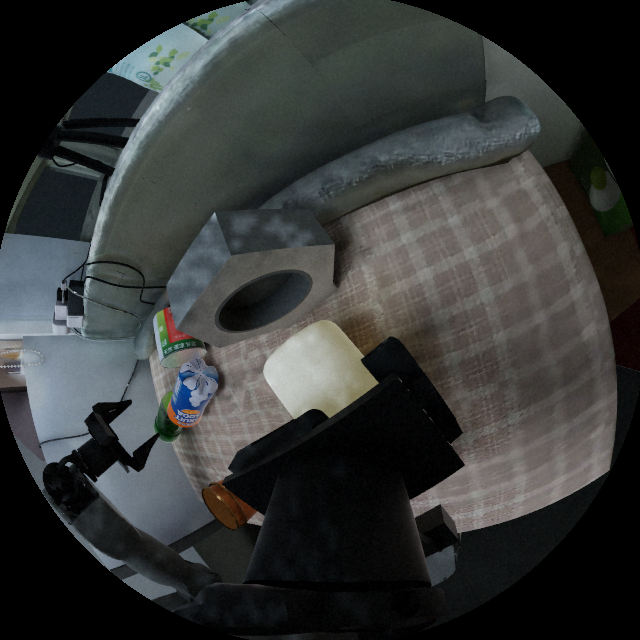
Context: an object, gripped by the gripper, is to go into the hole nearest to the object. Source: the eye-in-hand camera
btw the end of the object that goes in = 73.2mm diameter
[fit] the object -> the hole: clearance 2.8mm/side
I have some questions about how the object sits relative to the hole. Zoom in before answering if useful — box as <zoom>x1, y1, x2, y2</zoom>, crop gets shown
<zoom>160, 260, 370, 470</zoom>
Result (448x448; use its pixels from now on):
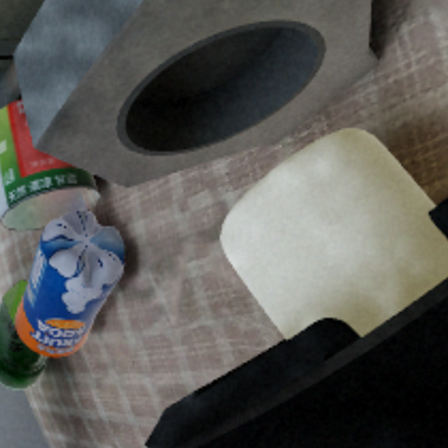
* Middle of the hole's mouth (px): (224, 96)
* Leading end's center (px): (290, 182)
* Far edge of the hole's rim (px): (243, 129)
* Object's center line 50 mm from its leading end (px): (371, 285)
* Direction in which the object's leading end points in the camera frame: [-0.62, -0.75, 0.25]
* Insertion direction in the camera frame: [-0.48, -0.84, 0.27]
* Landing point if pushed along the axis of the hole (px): (249, 103)
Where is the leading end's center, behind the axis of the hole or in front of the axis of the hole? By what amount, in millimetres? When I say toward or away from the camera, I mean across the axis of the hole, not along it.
Behind, 16.1 mm
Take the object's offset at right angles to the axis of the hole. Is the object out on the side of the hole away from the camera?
Yes
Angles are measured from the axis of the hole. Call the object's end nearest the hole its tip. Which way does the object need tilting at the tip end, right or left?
Right
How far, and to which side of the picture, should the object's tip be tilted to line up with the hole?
10° to the right
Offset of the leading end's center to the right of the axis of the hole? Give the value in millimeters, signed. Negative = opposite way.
7.5
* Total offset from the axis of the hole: 17.7 mm
